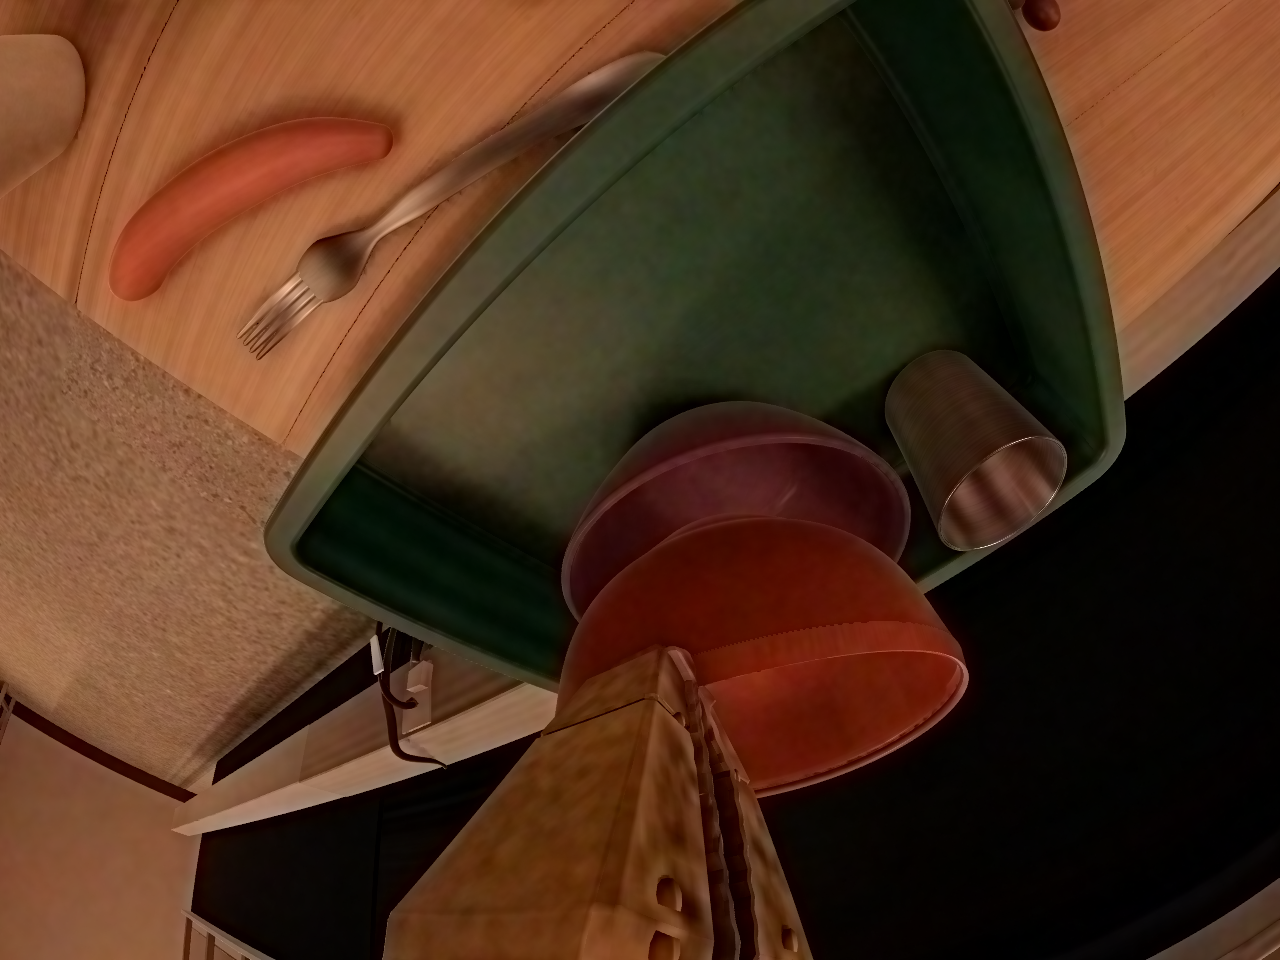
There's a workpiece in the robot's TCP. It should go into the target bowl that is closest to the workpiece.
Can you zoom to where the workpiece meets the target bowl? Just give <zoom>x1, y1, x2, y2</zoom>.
<zoom>360, 240, 970, 850</zoom>
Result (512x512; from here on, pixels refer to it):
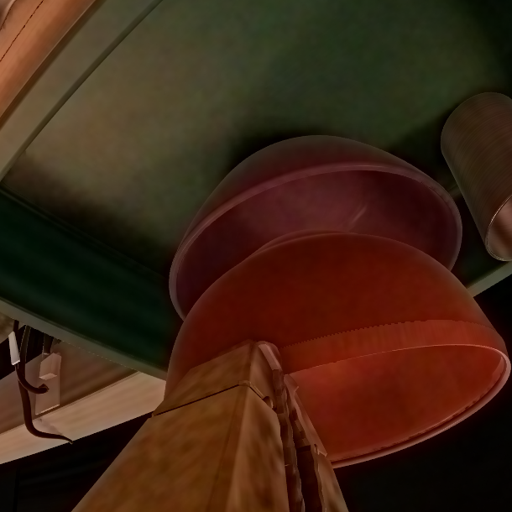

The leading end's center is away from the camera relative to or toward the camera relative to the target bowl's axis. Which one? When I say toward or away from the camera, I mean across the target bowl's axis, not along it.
Toward

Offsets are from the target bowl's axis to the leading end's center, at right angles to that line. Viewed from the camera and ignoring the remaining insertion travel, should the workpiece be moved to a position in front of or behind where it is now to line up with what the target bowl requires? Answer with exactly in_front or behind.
behind

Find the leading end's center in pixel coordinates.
[306, 271]

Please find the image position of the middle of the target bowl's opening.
[322, 283]

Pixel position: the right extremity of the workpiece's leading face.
[370, 254]

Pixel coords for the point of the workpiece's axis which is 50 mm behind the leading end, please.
[327, 362]

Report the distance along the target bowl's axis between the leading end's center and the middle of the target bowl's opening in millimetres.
2 mm

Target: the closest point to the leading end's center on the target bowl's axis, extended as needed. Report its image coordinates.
[323, 286]

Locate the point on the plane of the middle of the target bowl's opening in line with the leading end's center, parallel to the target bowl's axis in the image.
[305, 268]

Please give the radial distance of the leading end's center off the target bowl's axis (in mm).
18 mm
